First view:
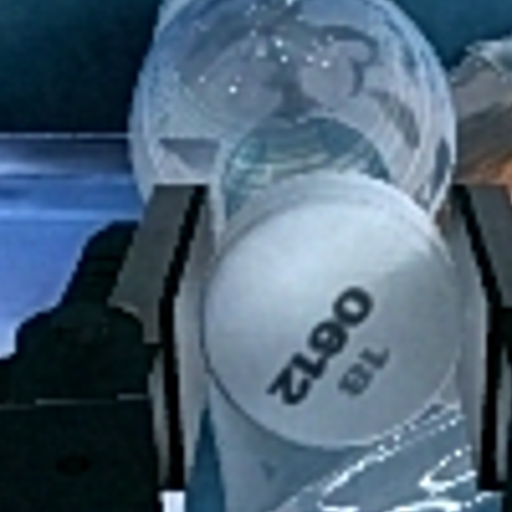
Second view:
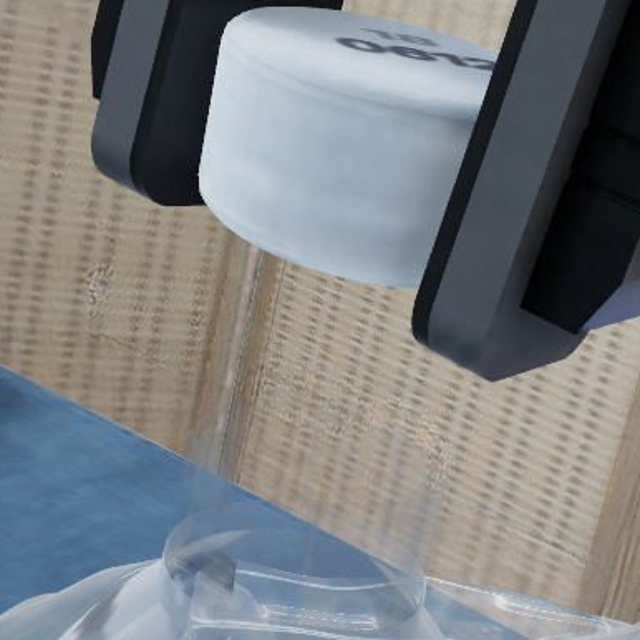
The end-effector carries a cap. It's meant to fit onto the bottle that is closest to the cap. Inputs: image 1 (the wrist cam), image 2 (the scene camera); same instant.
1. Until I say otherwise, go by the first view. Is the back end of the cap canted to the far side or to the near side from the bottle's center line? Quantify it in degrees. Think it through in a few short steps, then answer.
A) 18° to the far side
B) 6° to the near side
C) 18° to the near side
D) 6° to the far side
If it were straight, the cap would be seen about 24° from end-on
It's seen about 18° from end-on
Its back end leans 24 - 18 = 6° to the near side, so its leading end points to the far side
=> B

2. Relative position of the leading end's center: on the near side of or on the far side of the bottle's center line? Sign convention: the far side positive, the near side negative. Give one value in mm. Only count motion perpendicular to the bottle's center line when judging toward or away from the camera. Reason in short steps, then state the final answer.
The first view: leading end at (330, 287), bottle at (314, 226)
The second view: leading end at (364, 221), bottle at (320, 450)
Let g be the gap along the axis, d the offset away from the first view's camera, and s the offset to the right in the first view
s ≈ 0.2 mm
In the first view it looks 7.9 mm out along the axis: 0.35 g + 0.94 d = 7.9
In the second view it looks 21.0 mm out along the axis: 0.91 g + 0.38 d + 0.14 s = 21.0
Solving: g = 23.1 mm, d = -0.2 mm
=> -0.2

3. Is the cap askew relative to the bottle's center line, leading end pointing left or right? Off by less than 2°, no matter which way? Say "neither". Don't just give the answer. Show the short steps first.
Leading end at (330, 287)
10 mm back along its center line: (331, 313)
If it were straight, that would be at (338, 320)
The difference has a component of 5.6 px left
At about 8.52 px/mm, that's 5.6 / 8.52 = 0.7 mm
Its back end leans asin(0.7 / 10) = 4° that way, so its leading end points right
=> right

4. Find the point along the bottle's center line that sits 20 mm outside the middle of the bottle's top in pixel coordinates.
(327, 280)

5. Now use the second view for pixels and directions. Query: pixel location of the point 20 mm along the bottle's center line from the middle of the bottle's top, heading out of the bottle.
(360, 252)

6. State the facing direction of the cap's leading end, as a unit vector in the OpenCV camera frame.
[-0.24, 0.91, 0.35]

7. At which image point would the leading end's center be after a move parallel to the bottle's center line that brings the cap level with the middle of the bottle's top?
(317, 450)

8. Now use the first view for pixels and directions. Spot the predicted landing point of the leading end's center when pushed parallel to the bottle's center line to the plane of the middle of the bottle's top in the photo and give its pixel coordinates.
(315, 224)

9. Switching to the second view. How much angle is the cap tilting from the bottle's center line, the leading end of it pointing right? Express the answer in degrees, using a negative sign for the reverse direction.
-1

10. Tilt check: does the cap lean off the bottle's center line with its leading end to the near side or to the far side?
far side
